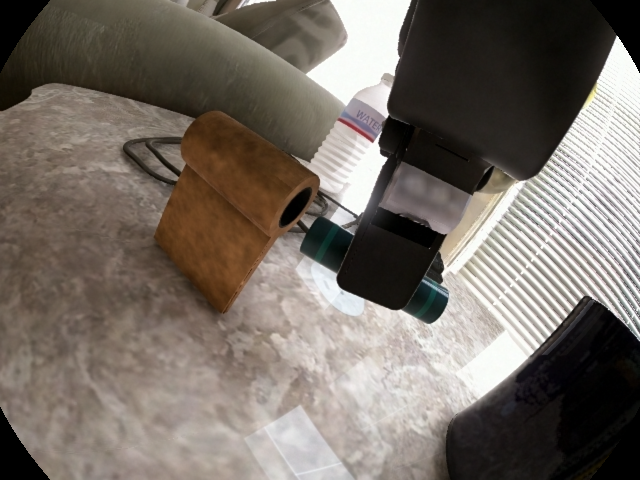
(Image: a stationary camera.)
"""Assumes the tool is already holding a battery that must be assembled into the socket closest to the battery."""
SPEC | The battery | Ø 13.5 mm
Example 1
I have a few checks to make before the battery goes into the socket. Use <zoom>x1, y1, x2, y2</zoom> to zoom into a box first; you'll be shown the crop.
<zoom>240, 140, 460, 360</zoom>
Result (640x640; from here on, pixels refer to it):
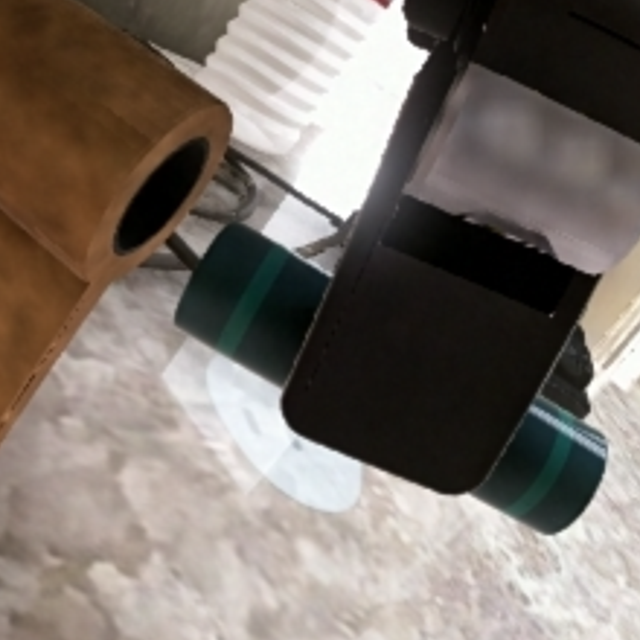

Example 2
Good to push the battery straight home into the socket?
Not yet. Tilt the battery's tail end 9 degrees down in the image and 4 degrees toward the camera, pivoting on its leading end. Move the battery 3.7 mm up in the image and 1.8 mm toward the camera. Then push it straight in.
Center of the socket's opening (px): (162, 197)
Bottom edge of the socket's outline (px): (121, 249)
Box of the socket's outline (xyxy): [117, 143, 205, 250]
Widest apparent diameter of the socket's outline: 131 px
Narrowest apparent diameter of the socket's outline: 40 px
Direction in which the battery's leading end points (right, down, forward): [-0.86, -0.50, 0.08]
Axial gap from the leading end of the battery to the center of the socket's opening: 7.9 mm
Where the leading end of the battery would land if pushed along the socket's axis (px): (145, 227)
